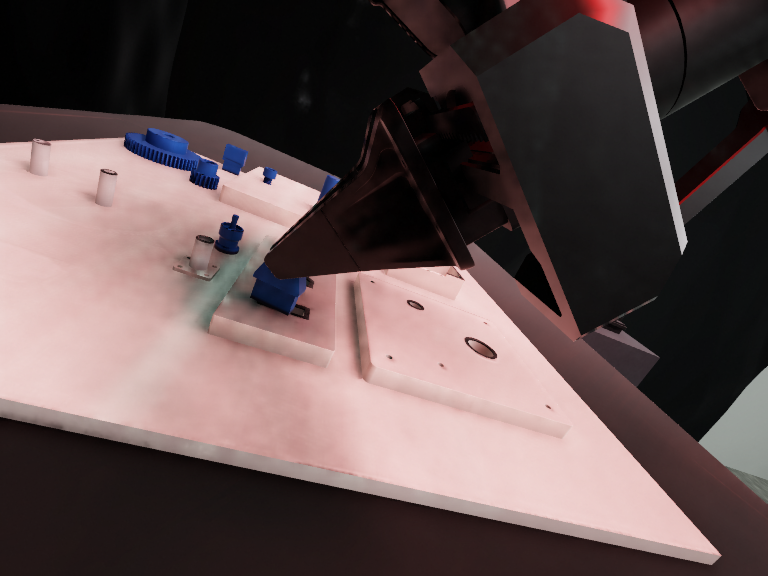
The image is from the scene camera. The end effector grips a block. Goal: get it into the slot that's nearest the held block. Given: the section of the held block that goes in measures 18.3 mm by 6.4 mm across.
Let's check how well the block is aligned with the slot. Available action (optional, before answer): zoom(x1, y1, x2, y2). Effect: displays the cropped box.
zoom(200, 230, 310, 340)
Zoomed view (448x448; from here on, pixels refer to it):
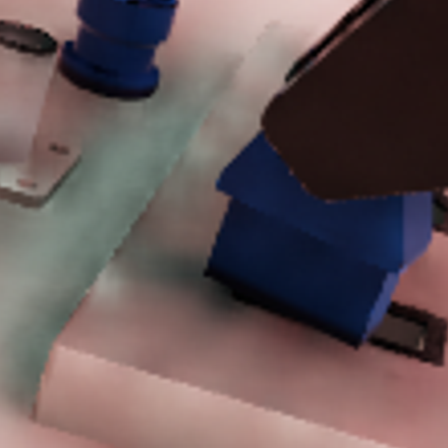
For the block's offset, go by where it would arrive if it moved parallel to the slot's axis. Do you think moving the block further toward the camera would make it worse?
Yes
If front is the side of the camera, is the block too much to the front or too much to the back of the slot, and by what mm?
Too much to the front, 4.3 mm.
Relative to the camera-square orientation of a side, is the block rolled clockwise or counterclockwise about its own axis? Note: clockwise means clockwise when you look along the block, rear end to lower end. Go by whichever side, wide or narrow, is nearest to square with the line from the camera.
Clockwise
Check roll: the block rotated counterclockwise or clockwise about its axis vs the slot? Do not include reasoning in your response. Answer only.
Clockwise
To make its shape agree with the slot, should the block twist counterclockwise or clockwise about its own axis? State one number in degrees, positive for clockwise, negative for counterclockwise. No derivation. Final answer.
-15
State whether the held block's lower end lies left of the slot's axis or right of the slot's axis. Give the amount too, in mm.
Left, 5.2 mm
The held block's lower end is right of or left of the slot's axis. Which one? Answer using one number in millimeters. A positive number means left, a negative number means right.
+5.2
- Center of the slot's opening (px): (342, 309)
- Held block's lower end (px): (292, 302)
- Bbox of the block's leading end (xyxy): [202, 257, 379, 349]
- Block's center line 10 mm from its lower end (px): (322, 223)
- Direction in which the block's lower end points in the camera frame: [-0.41, 0.86, 0.31]
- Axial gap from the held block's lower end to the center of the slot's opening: 1.0 mm
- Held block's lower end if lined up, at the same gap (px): (344, 301)
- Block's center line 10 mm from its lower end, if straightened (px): (321, 223)
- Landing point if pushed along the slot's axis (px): (289, 310)
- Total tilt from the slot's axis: 1°
